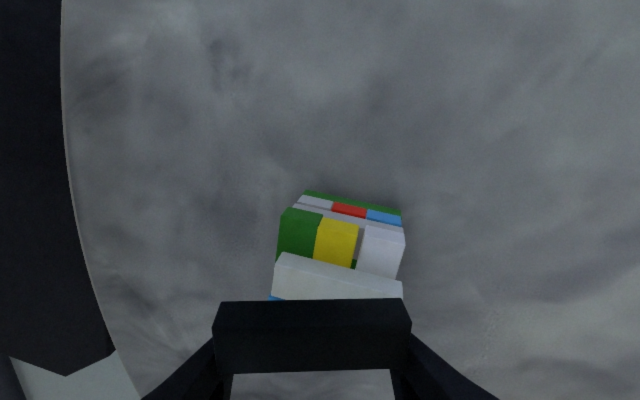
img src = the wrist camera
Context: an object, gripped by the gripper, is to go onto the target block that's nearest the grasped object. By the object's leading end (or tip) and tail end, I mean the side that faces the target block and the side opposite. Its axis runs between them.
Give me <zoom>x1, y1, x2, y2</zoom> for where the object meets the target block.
<zoom>140, 80, 460, 400</zoom>
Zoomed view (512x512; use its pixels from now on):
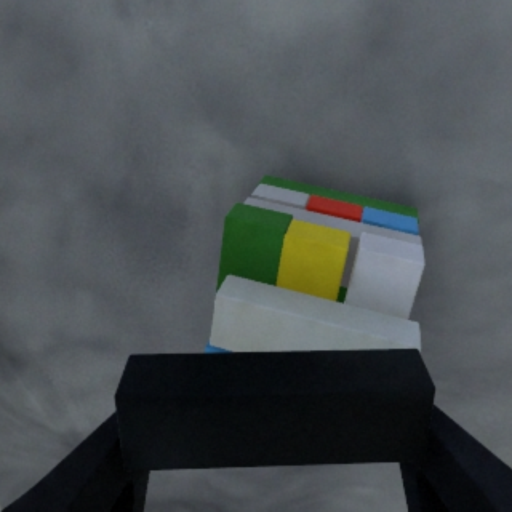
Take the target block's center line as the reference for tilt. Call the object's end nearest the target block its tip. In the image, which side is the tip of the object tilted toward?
Left
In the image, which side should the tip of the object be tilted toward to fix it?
Right
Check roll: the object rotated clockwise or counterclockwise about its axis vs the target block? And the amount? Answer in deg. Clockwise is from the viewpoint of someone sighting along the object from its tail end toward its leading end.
8 degrees counterclockwise
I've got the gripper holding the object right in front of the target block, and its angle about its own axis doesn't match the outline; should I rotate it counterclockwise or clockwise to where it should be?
Rotate it 8° clockwise.
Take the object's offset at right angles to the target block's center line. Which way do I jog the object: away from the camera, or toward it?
toward
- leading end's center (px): [275, 386]
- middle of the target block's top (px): [311, 268]
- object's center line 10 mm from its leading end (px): [277, 430]
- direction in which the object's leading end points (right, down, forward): [-0.05, -0.36, 0.93]
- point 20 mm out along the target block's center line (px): [297, 313]
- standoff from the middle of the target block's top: 4.01 cm
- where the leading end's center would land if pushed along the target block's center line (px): [309, 275]
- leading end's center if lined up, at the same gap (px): [277, 376]
